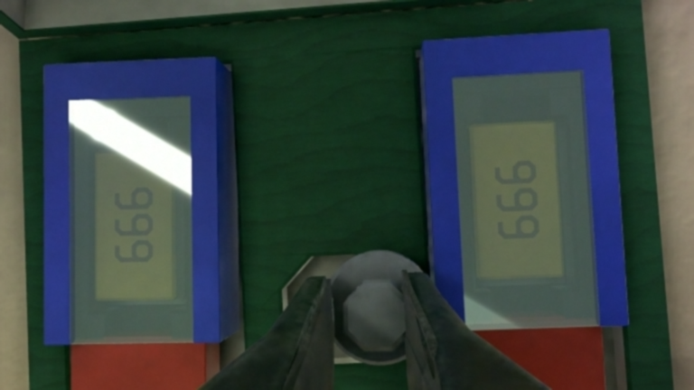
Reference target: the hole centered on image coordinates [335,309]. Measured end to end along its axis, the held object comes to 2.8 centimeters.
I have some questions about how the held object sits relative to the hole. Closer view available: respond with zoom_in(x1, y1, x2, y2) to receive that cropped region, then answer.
zoom_in(250, 10, 630, 390)
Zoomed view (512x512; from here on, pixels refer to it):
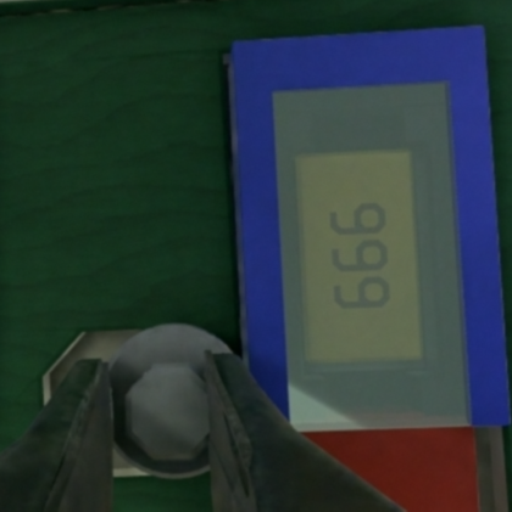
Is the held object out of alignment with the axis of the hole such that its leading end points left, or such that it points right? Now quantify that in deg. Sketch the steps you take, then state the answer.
Leading end at (174, 394)
20 mm back along its center line: (172, 407)
If it were straight, that would be at (172, 407)
The difference has a component of 0.2 px right
At about 6.22 px/mm, that's 0.2 / 6.22 = 0.0 mm
Its rear end leans asin(0.0 / 20) = 0° that way
=> 0 degrees
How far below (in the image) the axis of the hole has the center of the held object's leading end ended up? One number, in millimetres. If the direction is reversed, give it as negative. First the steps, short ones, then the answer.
Leading end at (174, 394), hole at (115, 403)
Gap along the axis ≈ 13.4 mm
Pushed straight in, it lands at (176, 386)
Its miss has a component of 17.7 px toward the top of the picture
Scale that way ≈ 5.07 px/mm
Offset = 17.7 / 5.07 = 3.5 mm
=> -3.5
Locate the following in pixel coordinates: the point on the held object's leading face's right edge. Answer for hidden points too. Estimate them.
(246, 394)
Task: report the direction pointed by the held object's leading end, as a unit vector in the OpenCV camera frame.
[0.07, 0.05, 1.00]
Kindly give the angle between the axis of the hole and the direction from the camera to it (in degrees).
8
